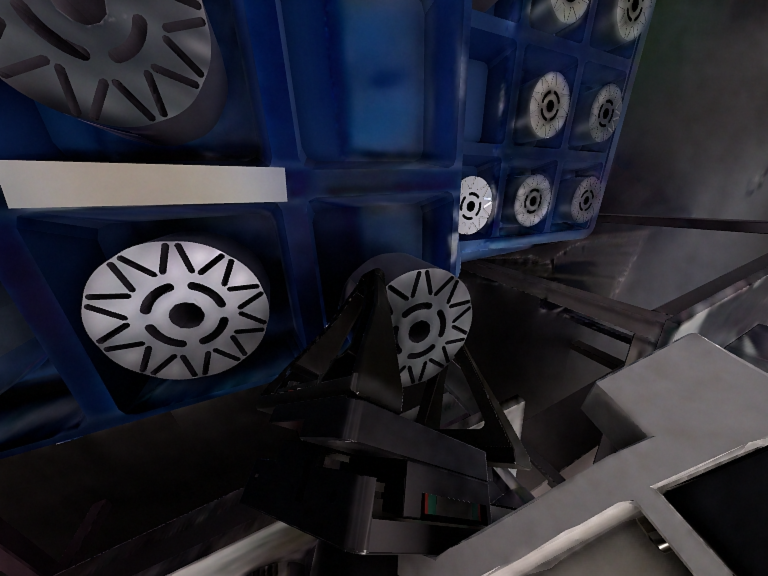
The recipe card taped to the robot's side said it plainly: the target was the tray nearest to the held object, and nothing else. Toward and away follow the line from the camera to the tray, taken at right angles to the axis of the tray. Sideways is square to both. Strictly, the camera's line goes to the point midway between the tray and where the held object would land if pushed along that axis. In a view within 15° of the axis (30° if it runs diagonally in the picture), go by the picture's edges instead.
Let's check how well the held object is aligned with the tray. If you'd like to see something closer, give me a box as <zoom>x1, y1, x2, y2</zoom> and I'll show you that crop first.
<zoom>200, 130, 580, 510</zoom>
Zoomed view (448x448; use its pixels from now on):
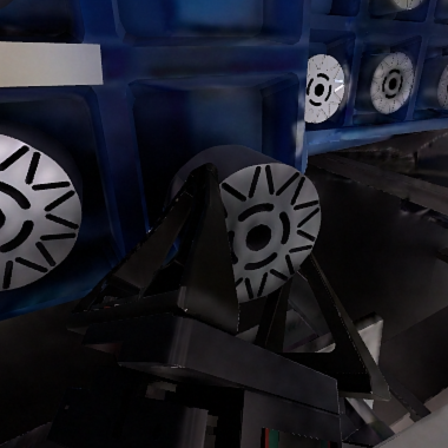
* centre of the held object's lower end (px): (224, 205)
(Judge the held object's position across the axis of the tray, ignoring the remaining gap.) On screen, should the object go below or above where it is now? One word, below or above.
above
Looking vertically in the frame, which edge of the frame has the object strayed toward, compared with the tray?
The bottom edge
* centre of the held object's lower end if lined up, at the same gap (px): (227, 174)
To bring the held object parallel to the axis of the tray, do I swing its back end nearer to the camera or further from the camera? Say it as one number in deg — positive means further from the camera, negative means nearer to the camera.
-1
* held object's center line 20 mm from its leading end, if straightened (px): (239, 219)
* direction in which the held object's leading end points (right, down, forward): [-0.39, -0.33, 0.86]
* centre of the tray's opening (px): (225, 173)
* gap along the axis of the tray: 3.1 mm
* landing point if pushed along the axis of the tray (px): (222, 203)
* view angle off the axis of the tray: 29 degrees
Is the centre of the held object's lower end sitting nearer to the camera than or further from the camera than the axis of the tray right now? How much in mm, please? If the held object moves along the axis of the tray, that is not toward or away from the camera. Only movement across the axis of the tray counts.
11.7 mm further
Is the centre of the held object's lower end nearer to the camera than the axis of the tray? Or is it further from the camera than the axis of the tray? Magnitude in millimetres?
11.7 mm further
